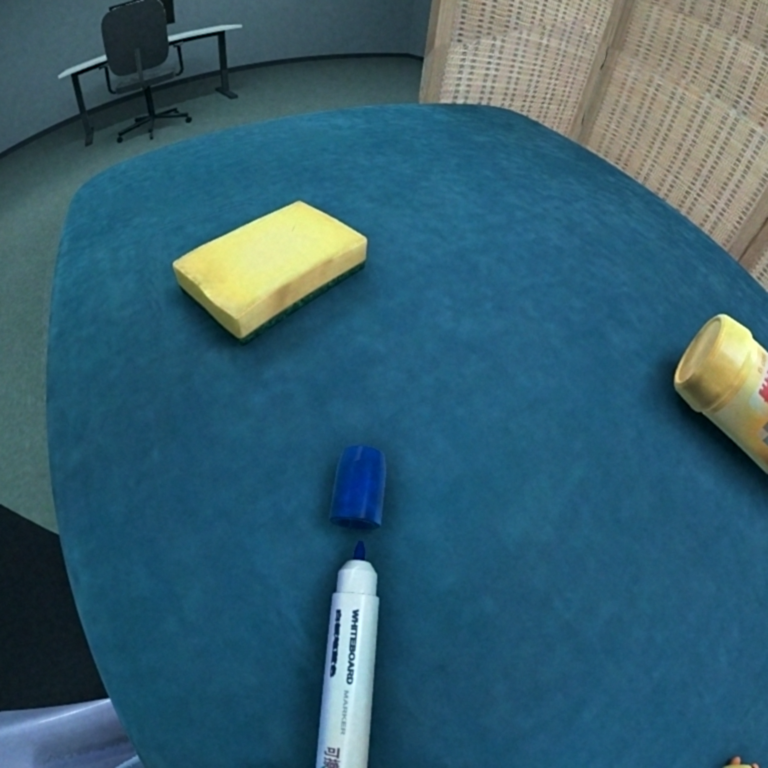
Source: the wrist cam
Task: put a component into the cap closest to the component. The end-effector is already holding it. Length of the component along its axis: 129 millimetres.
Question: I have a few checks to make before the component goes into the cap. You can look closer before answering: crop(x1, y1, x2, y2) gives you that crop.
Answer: crop(300, 500, 420, 620)
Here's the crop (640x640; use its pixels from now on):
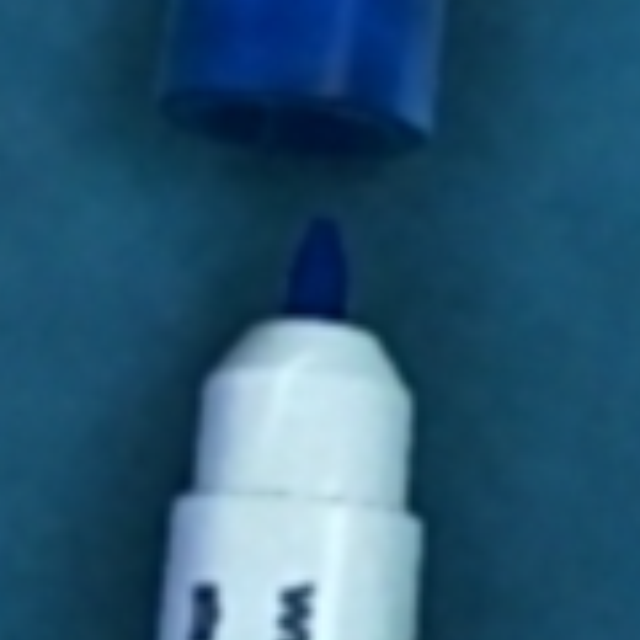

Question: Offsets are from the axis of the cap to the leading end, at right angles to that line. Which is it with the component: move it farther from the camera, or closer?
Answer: Move it farther from the camera, 4 mm.

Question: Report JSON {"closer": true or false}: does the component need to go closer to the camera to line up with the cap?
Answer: {"closer": false}

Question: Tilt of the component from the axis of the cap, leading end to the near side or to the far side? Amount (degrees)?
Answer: 6° to the far side

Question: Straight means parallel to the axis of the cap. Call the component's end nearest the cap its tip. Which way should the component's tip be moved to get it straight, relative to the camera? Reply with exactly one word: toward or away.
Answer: toward

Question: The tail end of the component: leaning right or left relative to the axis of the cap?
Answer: Right

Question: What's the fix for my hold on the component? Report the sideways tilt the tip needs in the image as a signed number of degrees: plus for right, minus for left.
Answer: 2°

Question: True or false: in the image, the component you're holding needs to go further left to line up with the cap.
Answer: True

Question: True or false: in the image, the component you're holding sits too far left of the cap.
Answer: False

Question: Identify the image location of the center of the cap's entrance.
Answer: (290, 129)

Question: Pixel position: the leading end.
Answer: (323, 221)

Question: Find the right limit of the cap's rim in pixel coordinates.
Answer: (389, 142)

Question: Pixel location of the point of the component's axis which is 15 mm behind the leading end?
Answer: (304, 438)

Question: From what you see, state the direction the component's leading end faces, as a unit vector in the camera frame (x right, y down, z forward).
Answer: [0.06, -0.76, 0.65]

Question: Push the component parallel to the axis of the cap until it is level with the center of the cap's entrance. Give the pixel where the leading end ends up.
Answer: (335, 121)
